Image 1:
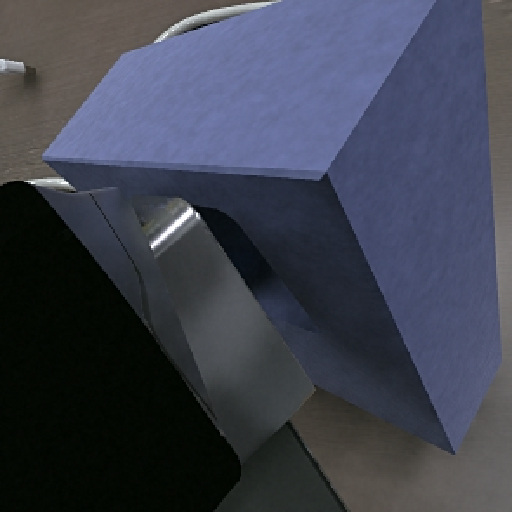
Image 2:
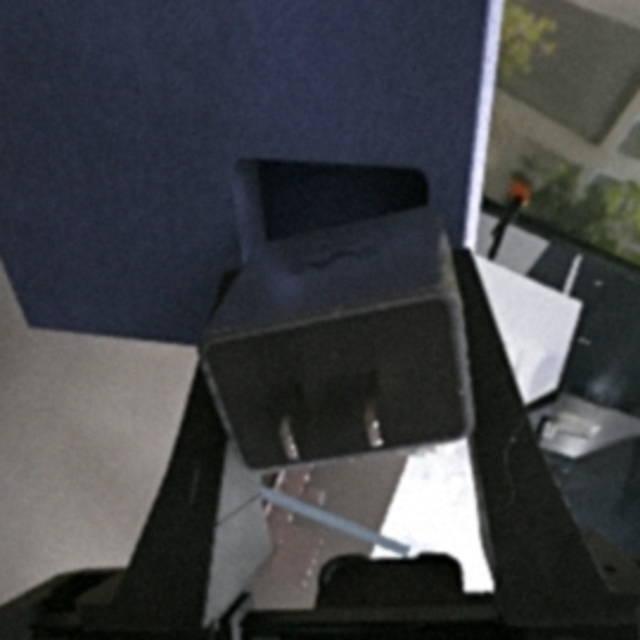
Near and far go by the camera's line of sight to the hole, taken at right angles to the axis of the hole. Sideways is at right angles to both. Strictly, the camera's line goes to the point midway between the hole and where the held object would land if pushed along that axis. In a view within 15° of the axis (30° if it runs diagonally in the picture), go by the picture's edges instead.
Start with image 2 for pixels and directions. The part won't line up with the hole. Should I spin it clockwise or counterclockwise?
Spin it 13° clockwise.
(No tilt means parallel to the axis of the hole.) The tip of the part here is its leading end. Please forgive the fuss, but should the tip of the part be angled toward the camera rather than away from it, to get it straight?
Yes
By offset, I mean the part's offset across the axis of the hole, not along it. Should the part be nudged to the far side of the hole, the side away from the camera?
No
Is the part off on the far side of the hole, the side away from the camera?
Yes
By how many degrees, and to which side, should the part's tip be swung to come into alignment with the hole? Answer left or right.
5 degrees, right
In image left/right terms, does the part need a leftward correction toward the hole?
Yes
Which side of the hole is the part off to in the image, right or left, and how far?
Right, 11 mm
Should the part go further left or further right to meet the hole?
left
